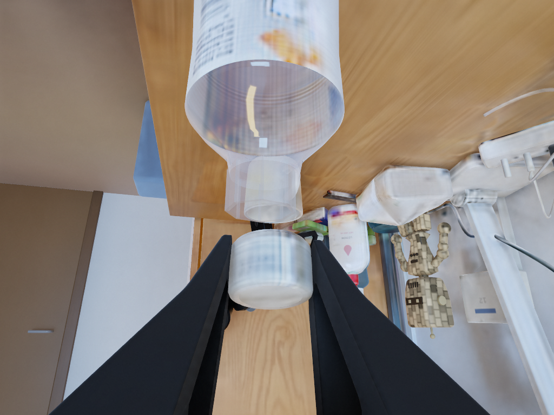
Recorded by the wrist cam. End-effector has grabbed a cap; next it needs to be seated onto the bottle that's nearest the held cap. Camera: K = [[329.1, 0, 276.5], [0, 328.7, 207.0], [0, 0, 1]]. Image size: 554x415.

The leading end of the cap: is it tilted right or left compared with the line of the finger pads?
Left

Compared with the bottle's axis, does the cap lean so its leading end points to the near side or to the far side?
Far side

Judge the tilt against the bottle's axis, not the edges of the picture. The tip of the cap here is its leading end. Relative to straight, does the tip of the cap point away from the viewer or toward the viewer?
away

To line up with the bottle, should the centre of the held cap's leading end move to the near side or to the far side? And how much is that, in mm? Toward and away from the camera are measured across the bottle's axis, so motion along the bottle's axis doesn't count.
Near side, 13.7 mm

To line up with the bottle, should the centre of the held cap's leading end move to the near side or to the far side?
Near side
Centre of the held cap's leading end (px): (270, 246)
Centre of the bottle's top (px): (260, 211)
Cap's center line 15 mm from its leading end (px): (270, 285)

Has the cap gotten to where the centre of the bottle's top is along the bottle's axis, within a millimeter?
No
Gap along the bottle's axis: 8.8 mm
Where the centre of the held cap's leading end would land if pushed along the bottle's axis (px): (270, 223)
